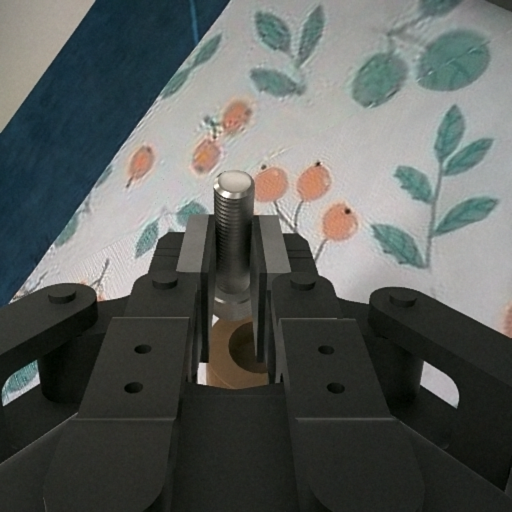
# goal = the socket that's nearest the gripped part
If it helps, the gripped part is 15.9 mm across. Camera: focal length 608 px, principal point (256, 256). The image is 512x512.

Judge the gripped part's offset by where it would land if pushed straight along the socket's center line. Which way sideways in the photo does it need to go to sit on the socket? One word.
right

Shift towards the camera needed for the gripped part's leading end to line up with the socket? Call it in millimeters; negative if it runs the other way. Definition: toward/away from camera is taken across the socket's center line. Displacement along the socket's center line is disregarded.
-1

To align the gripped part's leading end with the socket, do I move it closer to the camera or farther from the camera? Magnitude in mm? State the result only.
Farther, 1 mm

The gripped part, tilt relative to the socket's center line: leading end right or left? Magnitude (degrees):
0 degrees

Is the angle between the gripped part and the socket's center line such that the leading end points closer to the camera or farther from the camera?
Farther

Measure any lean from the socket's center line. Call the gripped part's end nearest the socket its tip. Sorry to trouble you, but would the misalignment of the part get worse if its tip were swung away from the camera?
Yes

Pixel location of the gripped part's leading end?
(232, 300)

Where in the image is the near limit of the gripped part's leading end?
(230, 323)

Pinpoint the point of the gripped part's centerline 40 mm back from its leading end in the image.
(233, 208)

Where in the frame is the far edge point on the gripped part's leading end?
(234, 278)

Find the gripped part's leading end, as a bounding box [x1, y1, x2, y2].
[205, 278, 259, 323]

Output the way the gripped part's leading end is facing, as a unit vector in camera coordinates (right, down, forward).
[-0.04, 0.62, 0.79]

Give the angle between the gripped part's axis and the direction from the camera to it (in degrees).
34 degrees

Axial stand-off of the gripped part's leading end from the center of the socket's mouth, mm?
24 mm

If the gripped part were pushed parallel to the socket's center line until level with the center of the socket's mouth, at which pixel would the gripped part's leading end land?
(230, 346)

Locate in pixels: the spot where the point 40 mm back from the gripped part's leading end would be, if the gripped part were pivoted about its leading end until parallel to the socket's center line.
(235, 198)
